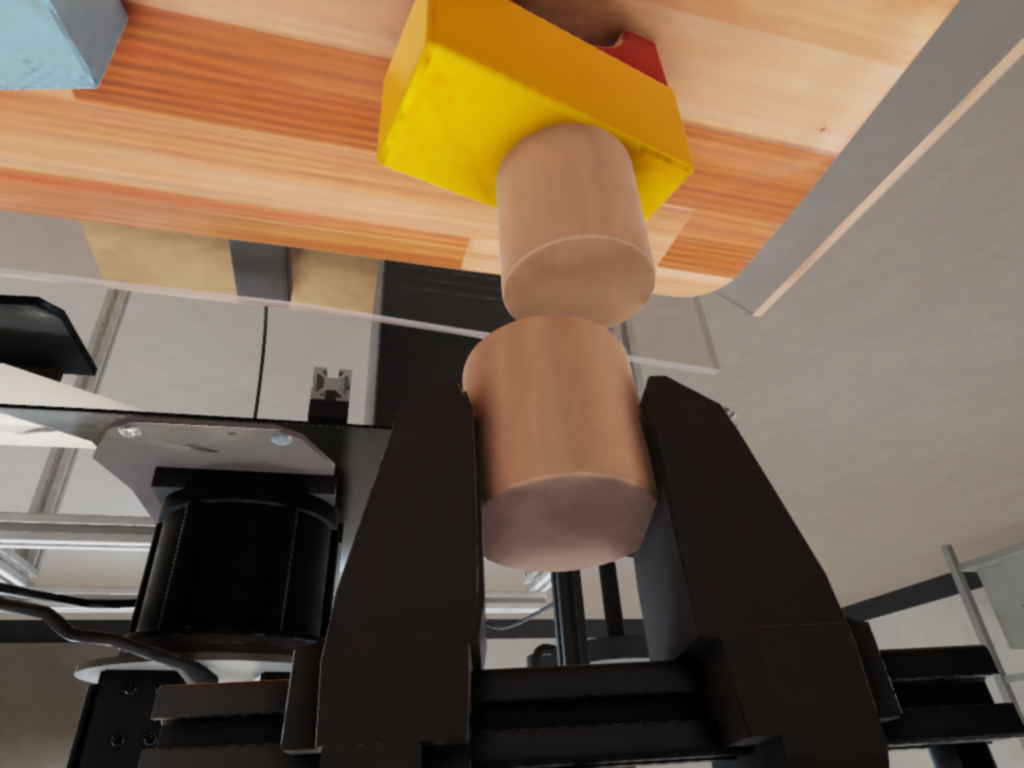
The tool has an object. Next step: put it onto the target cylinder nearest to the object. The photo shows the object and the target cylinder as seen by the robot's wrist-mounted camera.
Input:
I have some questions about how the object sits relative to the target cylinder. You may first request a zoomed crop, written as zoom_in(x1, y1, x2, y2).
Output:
zoom_in(390, 150, 870, 630)
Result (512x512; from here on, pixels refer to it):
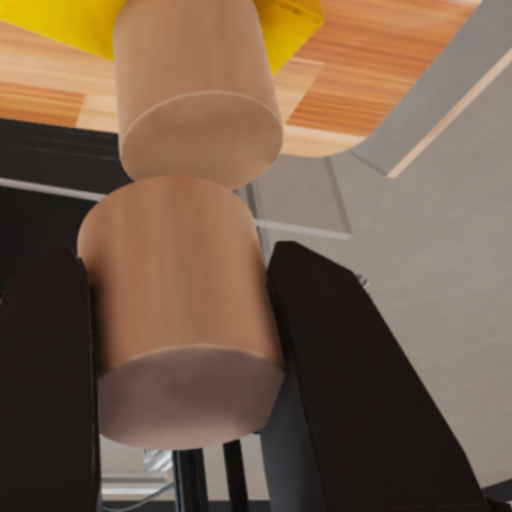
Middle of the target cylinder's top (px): [201, 151]
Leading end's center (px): [166, 238]
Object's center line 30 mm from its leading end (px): [186, 402]
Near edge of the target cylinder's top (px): [197, 92]
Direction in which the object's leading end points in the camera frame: [-0.06, -0.75, 0.66]
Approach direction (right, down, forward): [-0.05, -0.85, 0.52]
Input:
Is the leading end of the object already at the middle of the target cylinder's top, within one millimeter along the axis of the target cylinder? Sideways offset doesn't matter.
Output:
No
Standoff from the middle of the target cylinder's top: 15.8 mm
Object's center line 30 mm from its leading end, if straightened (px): [182, 417]
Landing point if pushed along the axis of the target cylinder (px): [158, 163]
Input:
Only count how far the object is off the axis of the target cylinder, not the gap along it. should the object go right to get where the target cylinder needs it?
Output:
yes
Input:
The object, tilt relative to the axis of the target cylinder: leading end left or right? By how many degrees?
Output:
Left, 1.6°
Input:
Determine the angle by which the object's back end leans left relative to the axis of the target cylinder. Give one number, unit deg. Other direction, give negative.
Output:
-1.6
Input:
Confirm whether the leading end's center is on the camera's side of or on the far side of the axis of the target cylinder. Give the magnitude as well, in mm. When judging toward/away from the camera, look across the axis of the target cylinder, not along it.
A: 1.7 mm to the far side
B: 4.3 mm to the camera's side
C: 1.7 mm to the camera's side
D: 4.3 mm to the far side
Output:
A
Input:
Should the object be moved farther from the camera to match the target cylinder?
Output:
No
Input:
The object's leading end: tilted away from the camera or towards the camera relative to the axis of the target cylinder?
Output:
Away
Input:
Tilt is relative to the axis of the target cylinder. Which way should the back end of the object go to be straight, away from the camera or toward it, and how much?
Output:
Away from the camera, 9.6 degrees.
